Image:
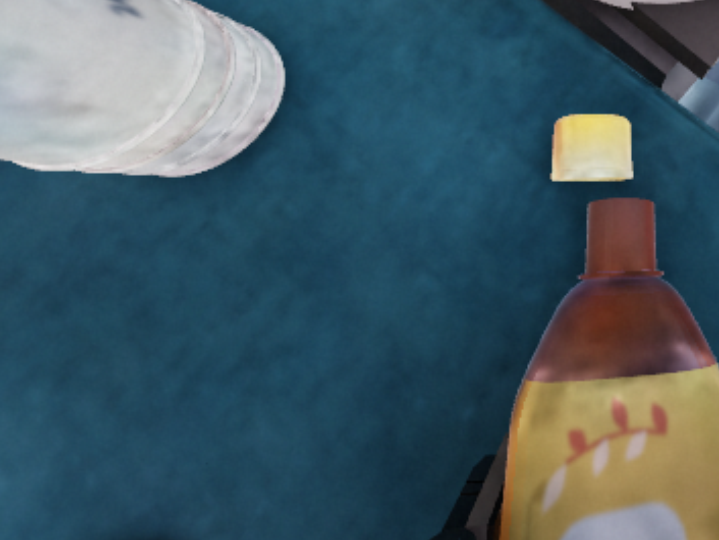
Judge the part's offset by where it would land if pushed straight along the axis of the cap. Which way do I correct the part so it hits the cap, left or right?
left
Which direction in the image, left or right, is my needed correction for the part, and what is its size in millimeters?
Left, 10.8 mm
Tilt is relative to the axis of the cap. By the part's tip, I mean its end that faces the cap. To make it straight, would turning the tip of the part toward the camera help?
Yes
